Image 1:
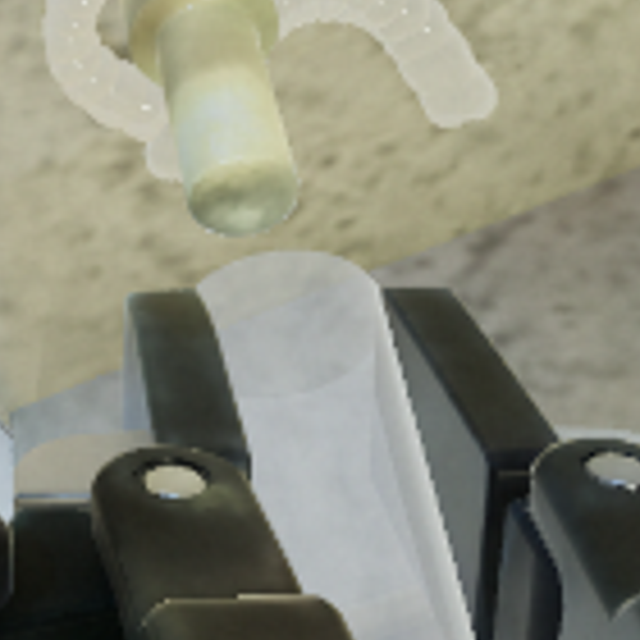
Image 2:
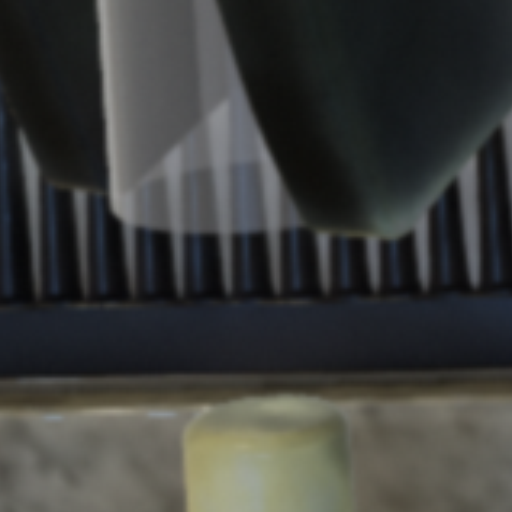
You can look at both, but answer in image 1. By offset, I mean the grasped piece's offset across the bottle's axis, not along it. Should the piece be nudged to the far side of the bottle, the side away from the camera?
No
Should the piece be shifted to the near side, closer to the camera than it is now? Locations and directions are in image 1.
Yes
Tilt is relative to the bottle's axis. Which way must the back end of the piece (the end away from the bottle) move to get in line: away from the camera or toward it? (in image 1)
Away from the camera
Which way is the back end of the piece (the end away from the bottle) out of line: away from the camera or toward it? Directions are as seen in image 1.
Toward it
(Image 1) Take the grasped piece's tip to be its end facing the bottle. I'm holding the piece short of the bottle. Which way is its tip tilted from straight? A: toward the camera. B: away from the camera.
B
